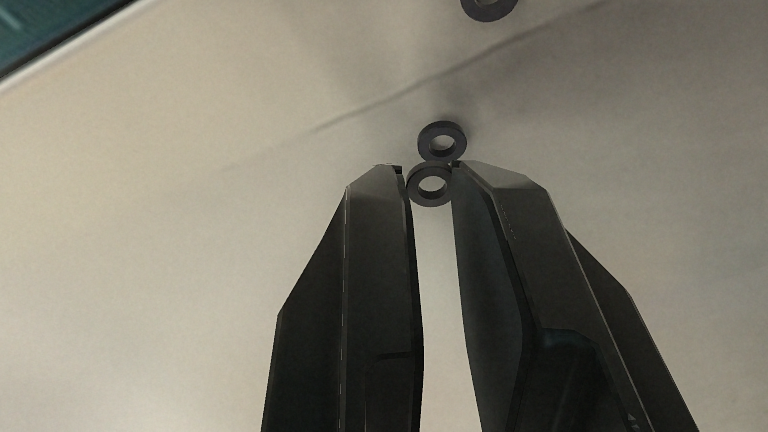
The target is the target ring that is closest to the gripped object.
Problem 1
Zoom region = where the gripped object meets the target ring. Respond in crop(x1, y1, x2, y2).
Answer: crop(360, 90, 520, 250)
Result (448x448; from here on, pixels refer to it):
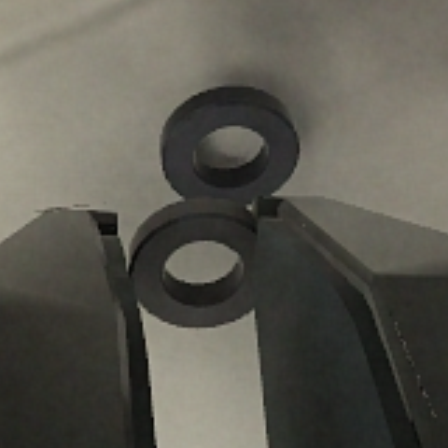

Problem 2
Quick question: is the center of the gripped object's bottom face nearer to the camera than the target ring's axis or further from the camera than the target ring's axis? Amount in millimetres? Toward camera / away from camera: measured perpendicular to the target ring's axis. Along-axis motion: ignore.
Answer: 0 mm
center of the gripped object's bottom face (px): (200, 253)
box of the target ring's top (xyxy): [161, 101, 300, 211]
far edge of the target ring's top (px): (238, 210)
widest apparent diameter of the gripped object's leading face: 147 px
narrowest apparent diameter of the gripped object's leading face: 115 px
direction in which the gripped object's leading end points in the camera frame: [-0.02, -0.66, 0.75]
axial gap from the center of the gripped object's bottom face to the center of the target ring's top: 9 mm
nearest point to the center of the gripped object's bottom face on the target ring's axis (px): (246, 245)
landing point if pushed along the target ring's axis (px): (187, 166)
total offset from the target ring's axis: 3 mm
